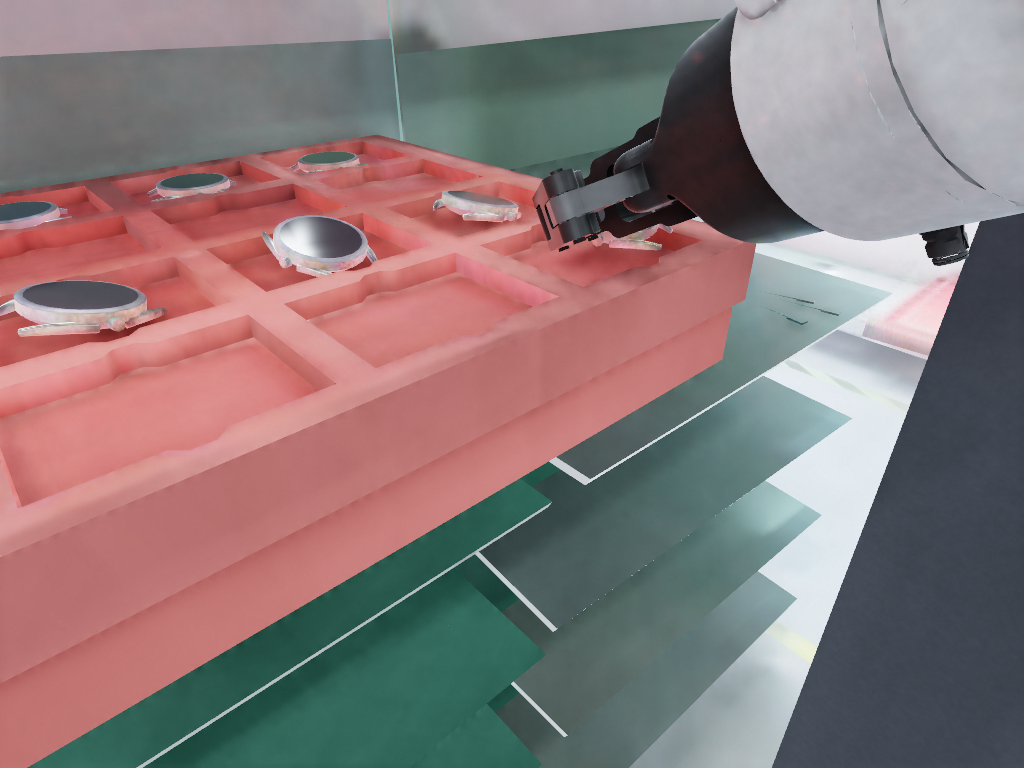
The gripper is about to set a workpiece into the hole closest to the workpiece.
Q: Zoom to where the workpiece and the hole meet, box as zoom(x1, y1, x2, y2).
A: zoom(390, 50, 830, 490)
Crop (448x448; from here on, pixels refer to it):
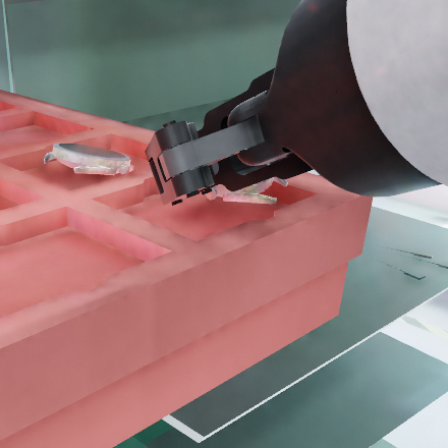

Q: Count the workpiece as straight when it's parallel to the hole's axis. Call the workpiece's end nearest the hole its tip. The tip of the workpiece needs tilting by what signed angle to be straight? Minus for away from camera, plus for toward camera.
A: +6°

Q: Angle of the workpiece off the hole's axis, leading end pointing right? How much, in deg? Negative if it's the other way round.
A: -3

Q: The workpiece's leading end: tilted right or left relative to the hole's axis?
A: Left

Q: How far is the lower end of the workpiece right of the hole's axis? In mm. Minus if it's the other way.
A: +10

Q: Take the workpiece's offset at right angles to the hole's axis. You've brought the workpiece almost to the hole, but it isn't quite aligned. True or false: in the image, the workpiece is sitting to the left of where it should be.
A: False

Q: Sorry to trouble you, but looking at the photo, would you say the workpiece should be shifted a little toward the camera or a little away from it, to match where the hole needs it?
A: toward

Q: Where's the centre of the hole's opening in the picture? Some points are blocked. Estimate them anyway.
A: (205, 196)

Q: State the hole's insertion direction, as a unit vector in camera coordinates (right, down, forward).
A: [0.00, 0.85, 0.52]

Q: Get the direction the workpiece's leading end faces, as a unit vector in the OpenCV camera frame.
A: [-0.04, 0.79, 0.61]

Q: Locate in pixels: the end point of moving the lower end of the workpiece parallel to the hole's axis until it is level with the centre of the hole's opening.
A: (225, 192)
